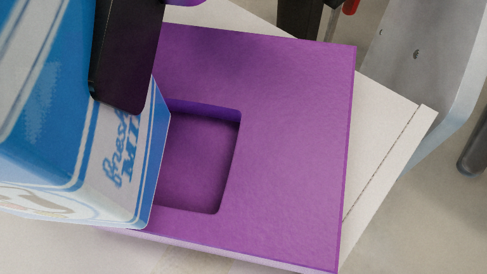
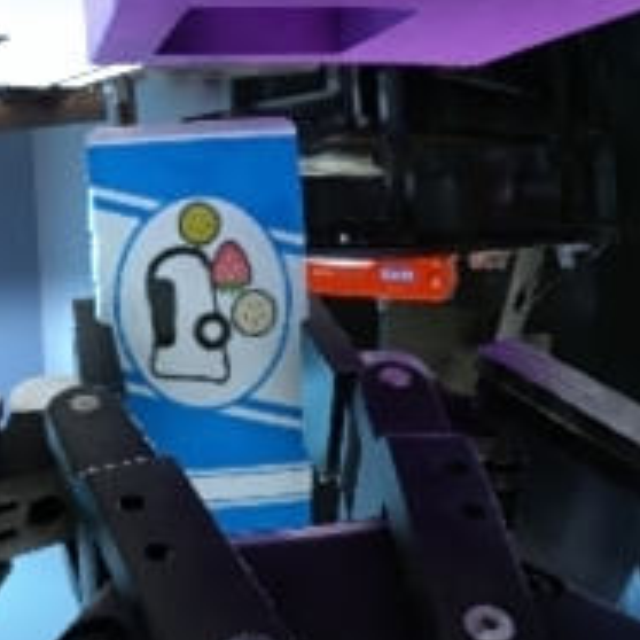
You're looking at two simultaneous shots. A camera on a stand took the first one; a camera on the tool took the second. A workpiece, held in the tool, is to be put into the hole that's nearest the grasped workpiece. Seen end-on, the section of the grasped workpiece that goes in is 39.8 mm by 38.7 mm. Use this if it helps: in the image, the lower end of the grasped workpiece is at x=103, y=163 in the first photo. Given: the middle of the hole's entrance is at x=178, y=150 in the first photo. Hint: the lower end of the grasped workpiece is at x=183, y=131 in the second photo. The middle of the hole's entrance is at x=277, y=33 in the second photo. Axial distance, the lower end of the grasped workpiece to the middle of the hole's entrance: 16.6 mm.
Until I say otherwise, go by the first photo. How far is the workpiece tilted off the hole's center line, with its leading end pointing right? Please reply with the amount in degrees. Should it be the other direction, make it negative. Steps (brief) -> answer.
Leading end at x=103, y=163
30 mm back along its center line: x=51, y=119
If it were straight, that would be at x=49, y=118
The difference has a component of 2.6 px right
At about 4.1 px/mm, that's 2.6 / 4.1 = 0.6 mm
Its rear end leans asin(0.6 / 30) = 1° that way, so its leading end points left
=> -1
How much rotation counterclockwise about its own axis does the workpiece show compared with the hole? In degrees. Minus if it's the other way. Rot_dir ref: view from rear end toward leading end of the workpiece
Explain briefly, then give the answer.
Across its leading end, its midline runs from x=85, y=224 to x=118, y=111
Matched to the hole, that would run from x=79, y=223 to x=124, y=111
So it's rolled about 6° counterclockwise
=> 6
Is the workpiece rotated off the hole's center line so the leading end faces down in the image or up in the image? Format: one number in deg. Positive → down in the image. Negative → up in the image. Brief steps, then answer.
Leading end at x=103, y=163
30 mm back along its center line: x=51, y=119
If it were straight, that would be at x=49, y=118
The difference has a component of 1.5 px down in the image
At about 3.85 px/mm, that's 1.5 / 3.85 = 0.4 mm
Its rear end leans asin(0.4 / 30) = 1° that way, so its leading end points up in the image
=> -1
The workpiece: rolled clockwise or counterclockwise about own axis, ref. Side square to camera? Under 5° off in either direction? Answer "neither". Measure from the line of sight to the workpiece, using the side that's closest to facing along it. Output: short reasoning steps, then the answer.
Across its leading end, its midline runs from x=85, y=224 to x=118, y=111
Square to the camera, that would run from x=56, y=211 to x=145, y=120
So it's rolled about 32° counterclockwise
=> counterclockwise
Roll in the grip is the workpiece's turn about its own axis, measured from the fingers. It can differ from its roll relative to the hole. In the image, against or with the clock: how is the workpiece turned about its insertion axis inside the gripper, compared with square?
against the clock
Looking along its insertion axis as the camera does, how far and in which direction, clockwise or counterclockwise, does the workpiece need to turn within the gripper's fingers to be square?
It needs to turn 5° clockwise in the fingers.
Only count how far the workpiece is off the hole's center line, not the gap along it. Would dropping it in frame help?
No
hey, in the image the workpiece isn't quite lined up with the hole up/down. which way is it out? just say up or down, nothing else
down
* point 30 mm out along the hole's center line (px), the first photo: x=154, y=109
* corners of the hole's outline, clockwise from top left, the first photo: x=144, y=94, x=244, y=109, x=218, y=217, x=104, y=194
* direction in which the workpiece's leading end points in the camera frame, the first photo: [0.03, 0.42, 0.91]
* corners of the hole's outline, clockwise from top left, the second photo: x=190, y=5, x=427, y=9, x=340, y=54, x=150, y=56
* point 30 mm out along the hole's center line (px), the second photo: x=288, y=193
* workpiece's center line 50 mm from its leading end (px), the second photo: x=199, y=380
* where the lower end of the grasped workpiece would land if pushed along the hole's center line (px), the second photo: x=177, y=49
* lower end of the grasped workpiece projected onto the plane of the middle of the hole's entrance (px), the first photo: x=123, y=179
